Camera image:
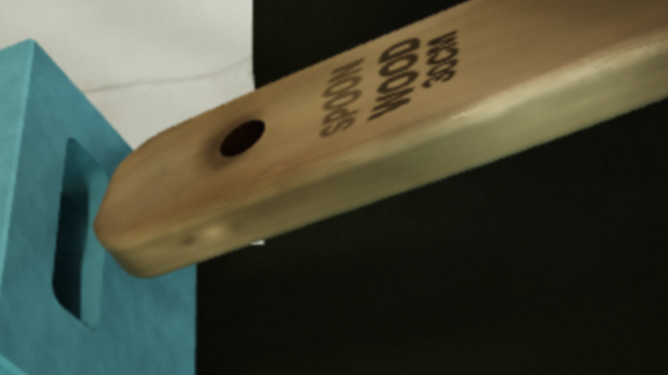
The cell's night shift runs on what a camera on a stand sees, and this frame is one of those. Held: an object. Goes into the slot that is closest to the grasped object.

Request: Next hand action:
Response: Tilt the object's back end 3° down in the image and 8° farther from the camera, pivoting on its leading end. Turn it 15° counterclockwise, as seen from its back end. Then push it straight in.

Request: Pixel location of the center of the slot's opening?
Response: (82, 230)

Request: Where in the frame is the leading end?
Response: (113, 219)

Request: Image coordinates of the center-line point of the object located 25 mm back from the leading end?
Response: (284, 151)

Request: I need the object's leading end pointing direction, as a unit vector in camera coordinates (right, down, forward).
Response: [-0.85, 0.35, 0.40]

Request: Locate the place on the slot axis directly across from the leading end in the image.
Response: (111, 221)

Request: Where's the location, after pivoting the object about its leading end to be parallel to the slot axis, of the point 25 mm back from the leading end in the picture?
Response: (297, 159)

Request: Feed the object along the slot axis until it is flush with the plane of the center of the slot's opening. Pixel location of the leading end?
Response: (83, 228)
